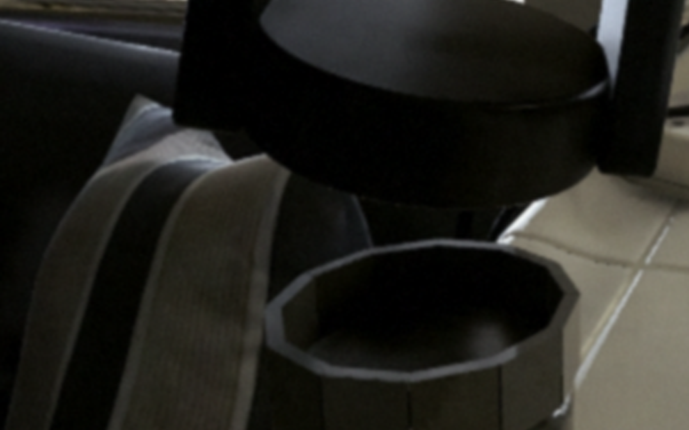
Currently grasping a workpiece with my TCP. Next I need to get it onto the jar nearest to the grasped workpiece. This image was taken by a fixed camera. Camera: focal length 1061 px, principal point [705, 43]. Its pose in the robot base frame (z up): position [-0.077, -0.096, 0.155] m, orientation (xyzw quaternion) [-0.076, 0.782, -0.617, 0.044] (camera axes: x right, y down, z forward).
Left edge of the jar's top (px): [260, 314]
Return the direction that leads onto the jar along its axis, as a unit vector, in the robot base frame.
[0.00, 0.00, -1.00]
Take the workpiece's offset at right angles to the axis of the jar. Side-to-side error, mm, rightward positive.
1.2 mm
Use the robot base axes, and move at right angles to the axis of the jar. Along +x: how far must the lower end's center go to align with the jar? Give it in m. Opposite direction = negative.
-0.0017
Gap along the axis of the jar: 0.0213 m
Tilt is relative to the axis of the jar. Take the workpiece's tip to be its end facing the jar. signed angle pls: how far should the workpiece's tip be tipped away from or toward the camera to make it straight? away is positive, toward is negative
-7°
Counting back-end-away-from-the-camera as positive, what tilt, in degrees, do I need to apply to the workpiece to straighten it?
7 degrees
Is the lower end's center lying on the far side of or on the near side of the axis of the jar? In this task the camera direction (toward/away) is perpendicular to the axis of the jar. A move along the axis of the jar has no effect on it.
Far side
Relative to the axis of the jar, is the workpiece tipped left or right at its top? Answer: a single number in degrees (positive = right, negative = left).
10
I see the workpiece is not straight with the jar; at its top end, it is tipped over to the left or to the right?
It is tipped to the right.
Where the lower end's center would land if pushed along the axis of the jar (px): [434, 275]
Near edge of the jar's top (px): [428, 380]
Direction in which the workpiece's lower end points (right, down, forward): [-0.22, 0.93, 0.30]
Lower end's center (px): [428, 126]
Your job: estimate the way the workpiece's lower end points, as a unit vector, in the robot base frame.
[0.20, -0.03, -0.98]
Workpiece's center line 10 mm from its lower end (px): [439, 55]
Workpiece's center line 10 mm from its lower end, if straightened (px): [425, 52]
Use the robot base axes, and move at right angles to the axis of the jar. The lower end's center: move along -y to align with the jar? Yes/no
No
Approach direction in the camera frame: [-0.03, 0.97, 0.24]
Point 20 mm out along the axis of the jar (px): [419, 153]
